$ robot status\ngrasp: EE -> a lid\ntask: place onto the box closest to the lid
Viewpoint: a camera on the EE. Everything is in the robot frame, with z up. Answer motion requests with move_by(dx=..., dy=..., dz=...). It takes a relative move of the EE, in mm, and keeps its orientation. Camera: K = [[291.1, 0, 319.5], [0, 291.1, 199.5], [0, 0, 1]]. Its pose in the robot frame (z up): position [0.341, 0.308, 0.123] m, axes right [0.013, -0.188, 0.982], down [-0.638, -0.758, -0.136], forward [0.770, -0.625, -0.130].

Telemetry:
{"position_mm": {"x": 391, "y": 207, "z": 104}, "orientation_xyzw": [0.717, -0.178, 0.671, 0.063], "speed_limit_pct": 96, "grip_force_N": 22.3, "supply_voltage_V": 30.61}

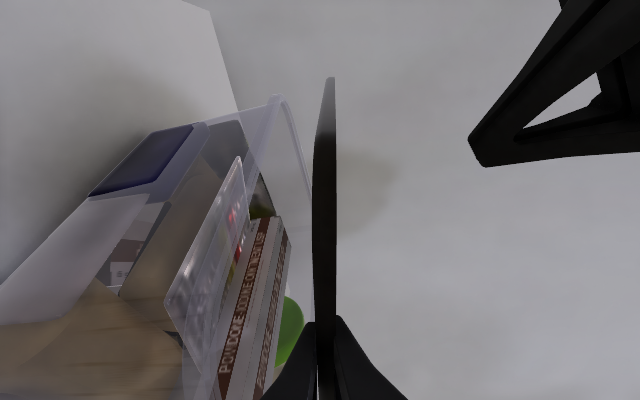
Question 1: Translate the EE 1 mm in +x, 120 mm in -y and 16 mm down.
move_by(dx=1, dy=-120, dz=-16)
